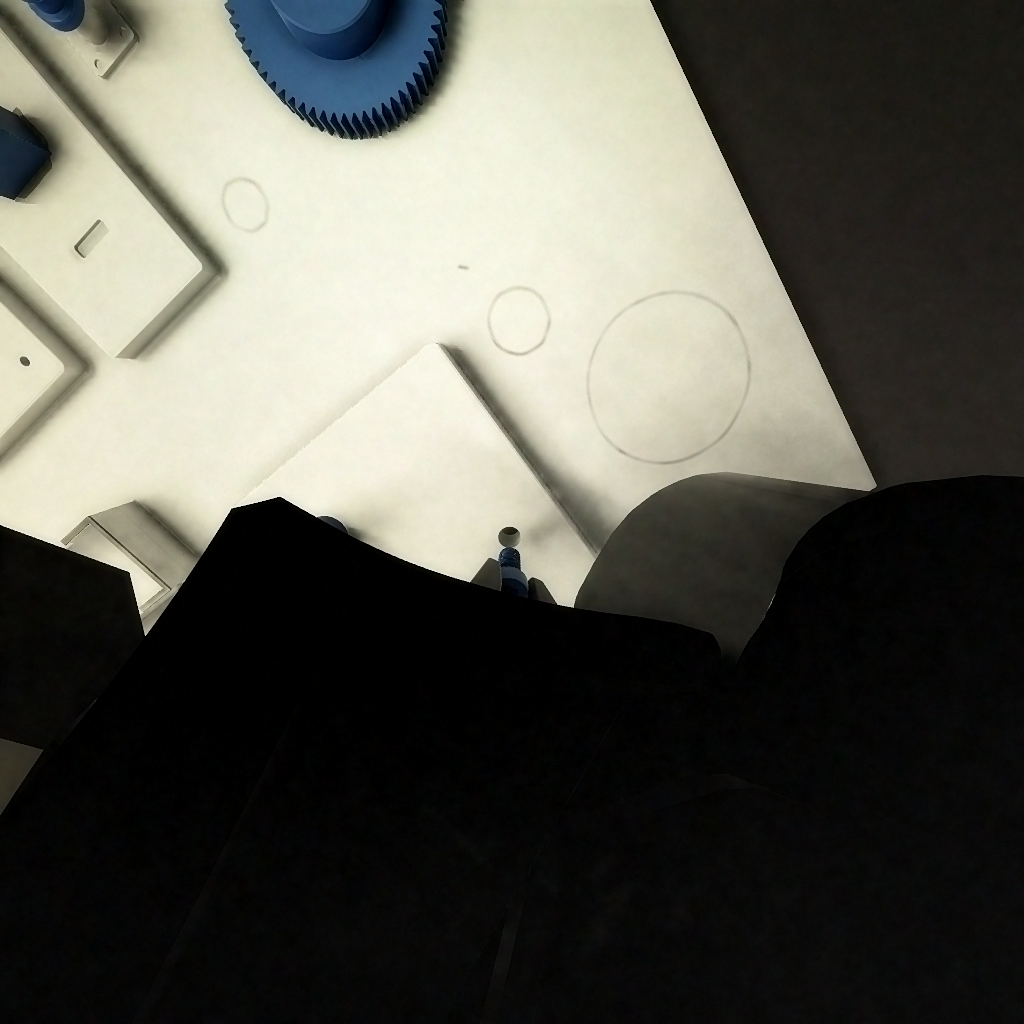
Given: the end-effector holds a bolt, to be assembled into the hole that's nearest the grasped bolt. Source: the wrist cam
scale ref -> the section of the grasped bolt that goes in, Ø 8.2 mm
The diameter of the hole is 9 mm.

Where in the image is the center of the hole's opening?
[509, 537]
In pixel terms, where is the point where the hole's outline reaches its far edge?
[509, 547]
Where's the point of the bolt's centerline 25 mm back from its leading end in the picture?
[508, 590]
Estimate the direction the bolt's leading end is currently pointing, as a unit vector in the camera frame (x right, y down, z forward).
[0.01, -0.34, 0.94]
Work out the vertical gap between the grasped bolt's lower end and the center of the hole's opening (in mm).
10.7 mm
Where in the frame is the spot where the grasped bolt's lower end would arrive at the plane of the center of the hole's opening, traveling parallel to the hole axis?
[509, 545]
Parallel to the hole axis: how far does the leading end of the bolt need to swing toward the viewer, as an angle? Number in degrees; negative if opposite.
-1.2
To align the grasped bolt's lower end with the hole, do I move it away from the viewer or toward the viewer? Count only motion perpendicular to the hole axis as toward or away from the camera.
Toward
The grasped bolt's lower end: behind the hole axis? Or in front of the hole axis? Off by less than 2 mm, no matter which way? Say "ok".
Behind
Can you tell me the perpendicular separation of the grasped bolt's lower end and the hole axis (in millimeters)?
3.4 mm
